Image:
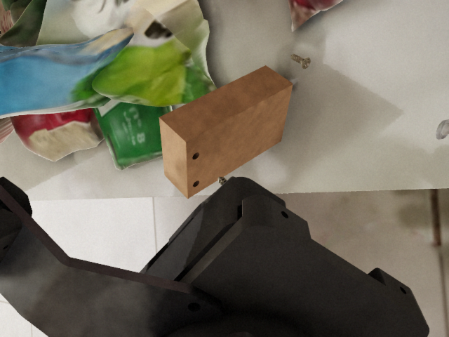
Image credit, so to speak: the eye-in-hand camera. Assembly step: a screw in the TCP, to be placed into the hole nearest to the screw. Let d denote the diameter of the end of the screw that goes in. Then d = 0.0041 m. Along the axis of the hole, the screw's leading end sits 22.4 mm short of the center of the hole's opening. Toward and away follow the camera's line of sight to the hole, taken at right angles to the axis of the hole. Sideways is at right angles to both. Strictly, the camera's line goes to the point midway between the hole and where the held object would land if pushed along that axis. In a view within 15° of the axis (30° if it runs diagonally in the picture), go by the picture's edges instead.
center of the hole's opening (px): (195, 156)
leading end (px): (218, 177)
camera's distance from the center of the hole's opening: 23.4 cm
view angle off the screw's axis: 65°
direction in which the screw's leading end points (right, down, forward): [-0.68, -0.59, 0.43]
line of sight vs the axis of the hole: 57°
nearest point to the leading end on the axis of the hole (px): (221, 179)
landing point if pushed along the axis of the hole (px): (192, 153)

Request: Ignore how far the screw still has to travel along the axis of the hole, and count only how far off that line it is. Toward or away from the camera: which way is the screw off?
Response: Toward the camera

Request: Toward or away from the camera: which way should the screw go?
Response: Away from the camera

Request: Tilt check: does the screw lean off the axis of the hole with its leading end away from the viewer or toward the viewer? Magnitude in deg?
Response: Can't tell exactly from this view: somewhere between 25° toward and 13° away. I'd look again from closer, or from another side.
